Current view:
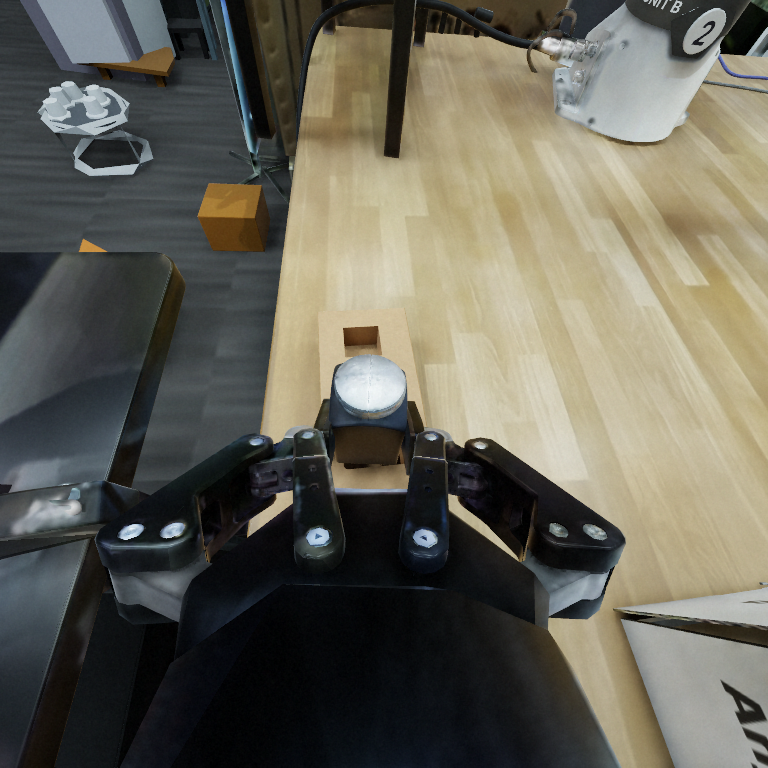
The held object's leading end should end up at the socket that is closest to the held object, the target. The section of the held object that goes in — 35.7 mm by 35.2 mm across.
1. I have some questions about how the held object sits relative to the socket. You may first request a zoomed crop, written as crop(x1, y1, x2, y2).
crop(290, 340, 430, 480)
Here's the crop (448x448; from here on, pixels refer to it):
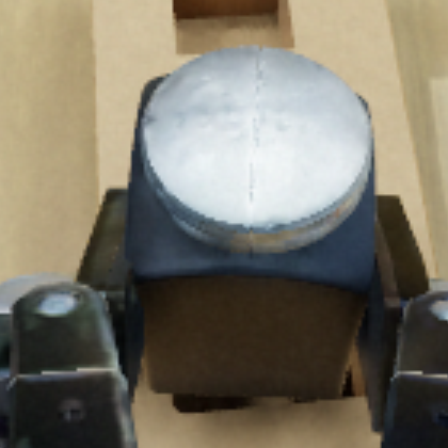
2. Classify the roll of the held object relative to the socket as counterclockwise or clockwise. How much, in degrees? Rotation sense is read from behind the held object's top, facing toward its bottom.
8° clockwise
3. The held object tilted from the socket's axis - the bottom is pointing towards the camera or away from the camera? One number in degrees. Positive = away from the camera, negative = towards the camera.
-1
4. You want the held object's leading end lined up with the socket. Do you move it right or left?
right
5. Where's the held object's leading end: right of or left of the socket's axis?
left
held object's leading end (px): (248, 306)
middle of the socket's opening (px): (263, 311)
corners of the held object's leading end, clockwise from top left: (161, 218), (341, 225), (342, 402), (146, 395)
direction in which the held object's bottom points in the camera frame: [-0.07, 0.49, 0.87]
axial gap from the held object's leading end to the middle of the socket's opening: 1.1 mm
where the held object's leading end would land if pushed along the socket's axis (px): (248, 308)
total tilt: 1°
